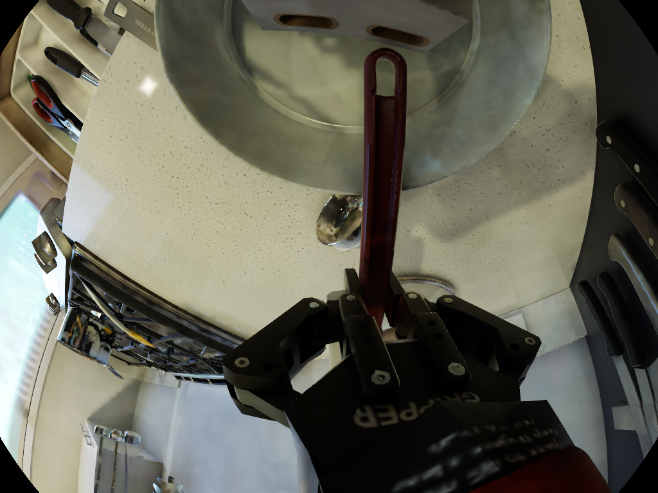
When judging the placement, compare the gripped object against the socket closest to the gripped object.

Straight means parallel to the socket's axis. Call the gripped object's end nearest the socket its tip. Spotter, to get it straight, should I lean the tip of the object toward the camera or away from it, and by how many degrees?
Away from the camera, 3°
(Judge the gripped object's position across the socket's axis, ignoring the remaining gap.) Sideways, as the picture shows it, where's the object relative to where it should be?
Too far left
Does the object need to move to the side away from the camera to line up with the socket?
No
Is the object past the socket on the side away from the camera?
Yes
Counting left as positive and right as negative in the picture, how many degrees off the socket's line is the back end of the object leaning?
-8°
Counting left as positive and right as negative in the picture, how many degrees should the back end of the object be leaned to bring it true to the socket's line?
8°
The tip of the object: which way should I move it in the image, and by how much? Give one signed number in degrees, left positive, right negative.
-8°
